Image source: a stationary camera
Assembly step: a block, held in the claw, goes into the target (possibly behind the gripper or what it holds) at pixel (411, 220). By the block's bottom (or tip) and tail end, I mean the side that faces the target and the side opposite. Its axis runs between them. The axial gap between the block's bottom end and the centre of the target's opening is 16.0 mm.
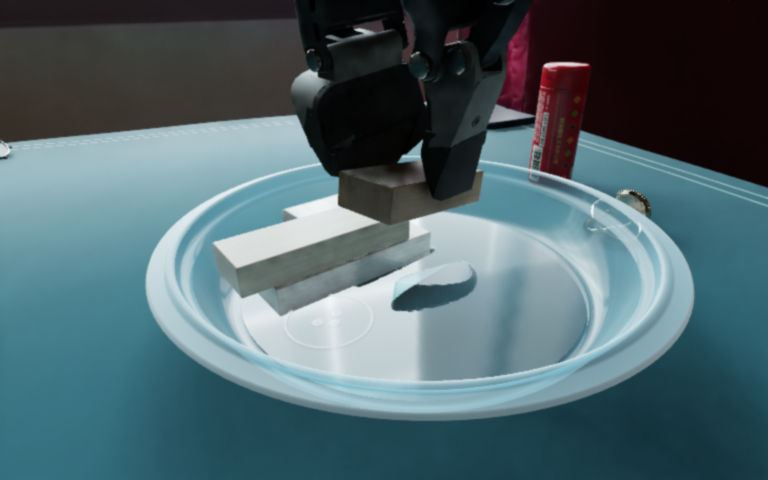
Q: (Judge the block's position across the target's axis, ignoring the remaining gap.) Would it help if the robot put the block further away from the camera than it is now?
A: Yes

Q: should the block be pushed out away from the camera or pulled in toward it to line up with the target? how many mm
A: pushed out away from the camera, 18.7 mm

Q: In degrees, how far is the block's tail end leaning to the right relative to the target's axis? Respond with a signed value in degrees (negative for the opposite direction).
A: +5

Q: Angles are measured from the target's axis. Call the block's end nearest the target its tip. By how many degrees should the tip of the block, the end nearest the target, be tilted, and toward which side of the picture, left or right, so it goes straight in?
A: 5° to the right

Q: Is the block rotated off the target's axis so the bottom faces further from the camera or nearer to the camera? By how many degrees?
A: 6 deg nearer

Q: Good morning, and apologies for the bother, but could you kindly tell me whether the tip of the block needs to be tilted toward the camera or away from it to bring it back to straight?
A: Away
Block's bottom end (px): (412, 203)
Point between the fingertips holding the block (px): (417, 185)
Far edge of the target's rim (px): (412, 156)
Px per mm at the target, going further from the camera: 0.9
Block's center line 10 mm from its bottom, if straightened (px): (412, 181)
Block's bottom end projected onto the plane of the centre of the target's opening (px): (411, 237)
